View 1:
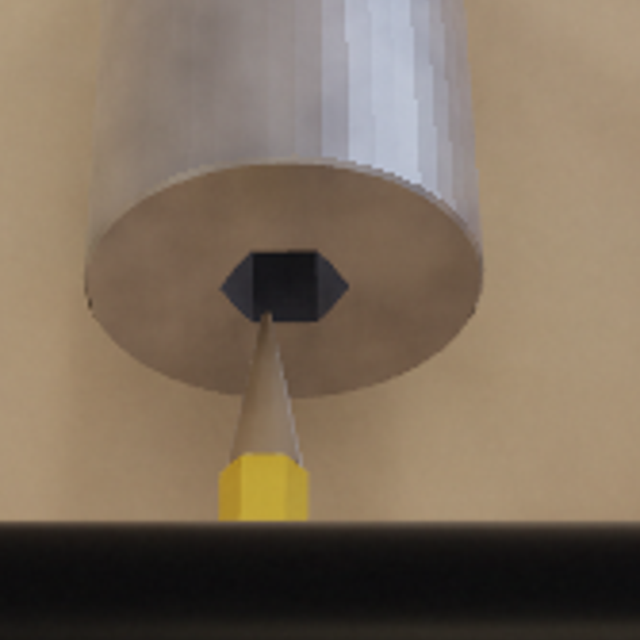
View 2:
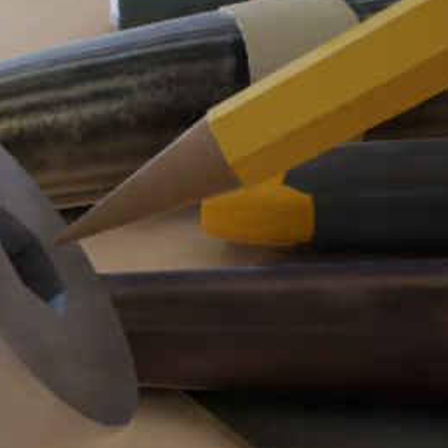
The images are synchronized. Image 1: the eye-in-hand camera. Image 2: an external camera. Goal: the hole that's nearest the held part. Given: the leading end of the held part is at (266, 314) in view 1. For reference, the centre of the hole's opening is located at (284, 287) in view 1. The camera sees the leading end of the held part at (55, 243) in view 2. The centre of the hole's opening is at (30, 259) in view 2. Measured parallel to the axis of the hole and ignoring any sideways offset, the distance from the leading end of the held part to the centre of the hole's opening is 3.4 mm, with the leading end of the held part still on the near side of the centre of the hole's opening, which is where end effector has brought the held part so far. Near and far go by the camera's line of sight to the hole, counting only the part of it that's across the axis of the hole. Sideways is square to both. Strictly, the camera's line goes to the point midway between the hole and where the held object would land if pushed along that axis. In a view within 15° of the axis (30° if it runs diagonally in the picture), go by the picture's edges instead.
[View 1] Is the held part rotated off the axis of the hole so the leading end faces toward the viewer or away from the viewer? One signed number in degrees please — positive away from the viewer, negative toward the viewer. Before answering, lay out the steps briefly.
Leading end at (266, 314)
10 mm back along its center line: (265, 411)
If it were straight, that would be at (266, 406)
The difference has a component of 5.5 px away from the viewer
At about 6.29 px/mm, that's 5.5 / 6.29 = 0.9 mm
Its back end leans asin(0.9 / 10) = 5° that way, so its leading end points toward the viewer
So: -5

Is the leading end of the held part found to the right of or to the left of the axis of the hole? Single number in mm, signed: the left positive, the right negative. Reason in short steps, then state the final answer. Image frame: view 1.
Leading end at (266, 314), hole at (284, 287)
Gap along the axis ≈ 3.4 mm
Pushed straight in, it lands at (266, 285)
Its miss has a component of 18.0 px to the left
Scale that way ≈ 10.7 px/mm
Offset = 18.0 / 10.7 = 1.7 mm
So: +1.7

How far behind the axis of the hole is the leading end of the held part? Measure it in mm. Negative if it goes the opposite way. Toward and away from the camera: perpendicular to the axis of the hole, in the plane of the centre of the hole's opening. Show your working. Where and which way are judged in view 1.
View 1: leading end at (266, 314), hole at (284, 287)
View 2: leading end at (55, 243), hole at (30, 259)
Let g be the gap along the axis, d the offset away from view 1's camera, and s the offset to the right in view 1
s ≈ -1.7 mm
In view 1 it looks 2.5 mm out along the axis: 0.81 g + 0.59 d = 2.5
In view 2 it looks 0.0 mm across the axis (down is positive): 0.97 d - 0.24 s = 0.0
Solving: g = 3.4 mm, d = -0.4 mm
So: -0.4
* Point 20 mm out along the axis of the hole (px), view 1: (285, 472)
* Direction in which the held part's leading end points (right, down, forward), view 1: [-0.01, -0.77, 0.64]
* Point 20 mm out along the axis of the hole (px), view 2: (226, 130)
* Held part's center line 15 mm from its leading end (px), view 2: (214, 157)
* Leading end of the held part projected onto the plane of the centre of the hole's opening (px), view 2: (26, 262)
